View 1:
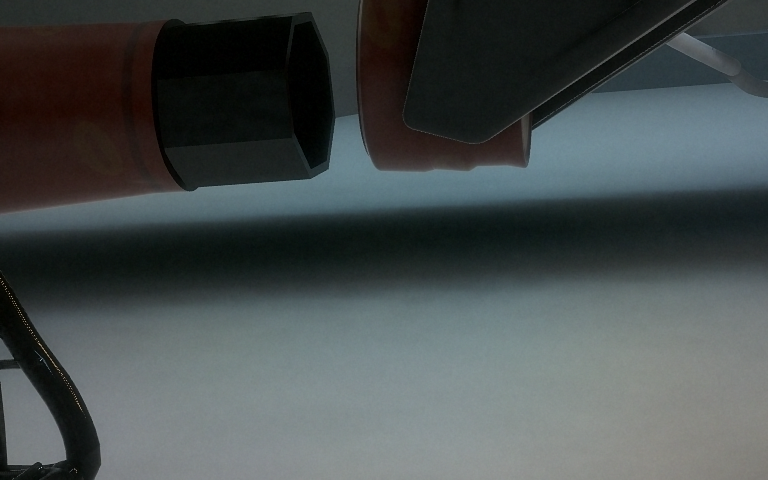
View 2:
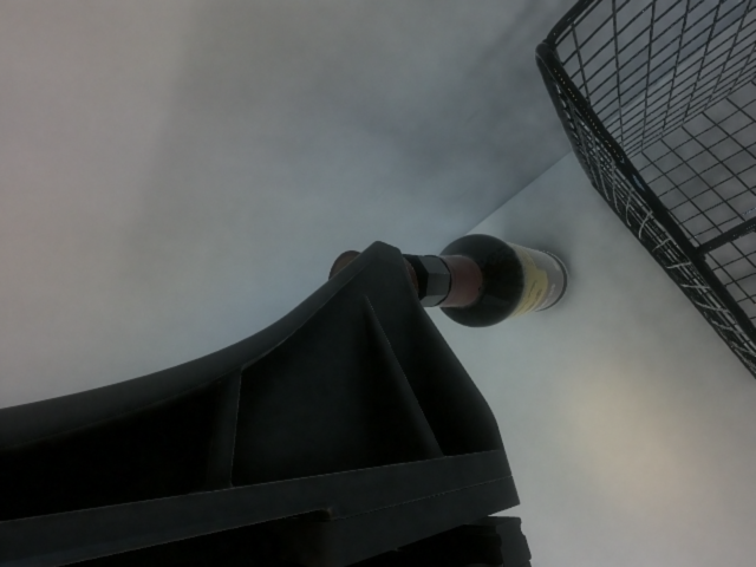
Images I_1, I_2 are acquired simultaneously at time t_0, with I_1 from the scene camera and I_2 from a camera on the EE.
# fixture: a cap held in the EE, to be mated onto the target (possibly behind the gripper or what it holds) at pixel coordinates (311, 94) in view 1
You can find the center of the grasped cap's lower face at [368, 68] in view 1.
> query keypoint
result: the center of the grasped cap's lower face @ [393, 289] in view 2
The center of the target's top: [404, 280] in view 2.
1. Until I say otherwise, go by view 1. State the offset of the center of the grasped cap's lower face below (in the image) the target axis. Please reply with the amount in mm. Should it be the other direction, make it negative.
-3.2

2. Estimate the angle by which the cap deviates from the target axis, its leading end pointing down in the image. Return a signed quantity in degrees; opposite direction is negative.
-4

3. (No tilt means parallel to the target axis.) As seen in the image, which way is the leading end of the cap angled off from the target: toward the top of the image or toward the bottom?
top

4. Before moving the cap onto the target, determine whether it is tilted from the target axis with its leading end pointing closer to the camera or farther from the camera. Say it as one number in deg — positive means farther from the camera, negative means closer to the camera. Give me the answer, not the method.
-7

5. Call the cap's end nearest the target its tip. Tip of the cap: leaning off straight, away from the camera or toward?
Toward
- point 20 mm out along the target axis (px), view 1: [436, 83]
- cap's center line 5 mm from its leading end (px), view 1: [400, 68]
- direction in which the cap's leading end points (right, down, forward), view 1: [-0.99, 0.00, 0.13]
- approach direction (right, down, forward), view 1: [-0.97, 0.06, 0.25]
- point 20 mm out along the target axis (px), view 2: [376, 280]
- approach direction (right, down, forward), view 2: [0.64, -0.01, 0.76]
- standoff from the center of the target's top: 9.1 mm
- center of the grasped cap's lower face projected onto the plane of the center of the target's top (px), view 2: [404, 288]
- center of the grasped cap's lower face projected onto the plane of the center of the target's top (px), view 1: [312, 73]
